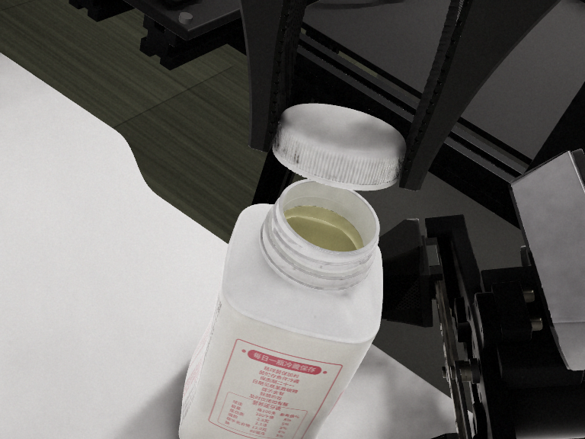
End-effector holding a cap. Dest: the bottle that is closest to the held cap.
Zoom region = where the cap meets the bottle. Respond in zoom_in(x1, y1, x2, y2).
zoom_in(200, 50, 440, 290)
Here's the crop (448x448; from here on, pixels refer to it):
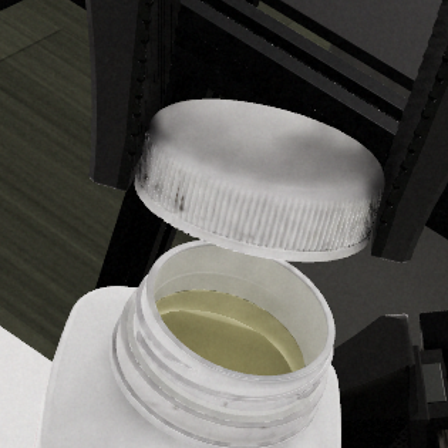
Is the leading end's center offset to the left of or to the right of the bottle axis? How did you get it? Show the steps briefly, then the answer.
Leading end at (252, 206), bottle at (241, 306)
Gap along the axis ≈ 23.2 mm
Pushed straight on, it lands at (212, 304)
Its miss has a component of 27.8 px to the left
Scale that way ≈ 5.64 px/mm
Offset = 27.8 / 5.64 = 4.9 mm
Answer: left
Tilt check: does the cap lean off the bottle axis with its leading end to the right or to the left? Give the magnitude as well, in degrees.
right, 7°
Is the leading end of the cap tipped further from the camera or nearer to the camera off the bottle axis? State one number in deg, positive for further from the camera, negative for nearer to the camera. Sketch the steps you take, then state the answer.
Leading end at (252, 206)
10 mm back along its center line: (267, 150)
If it were straight, that would be at (271, 159)
The difference has a component of 8.8 px further from the camera
At about 3.54 px/mm, that's 8.8 / 3.54 = 2.5 mm
Its top leans asin(2.5 / 10) = 14° that way, so its leading end points nearer to the camera
Answer: -14
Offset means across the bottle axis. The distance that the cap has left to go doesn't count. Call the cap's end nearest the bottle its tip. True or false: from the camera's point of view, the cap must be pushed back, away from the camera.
True
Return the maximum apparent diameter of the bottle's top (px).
199 px
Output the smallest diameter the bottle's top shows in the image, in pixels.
130 px
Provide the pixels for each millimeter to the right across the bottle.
5.6
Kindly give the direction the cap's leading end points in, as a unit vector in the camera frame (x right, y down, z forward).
[-0.20, 0.87, 0.46]
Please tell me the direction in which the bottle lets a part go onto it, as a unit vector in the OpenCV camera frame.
[-0.26, 0.69, 0.67]
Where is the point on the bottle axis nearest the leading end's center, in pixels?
(283, 209)
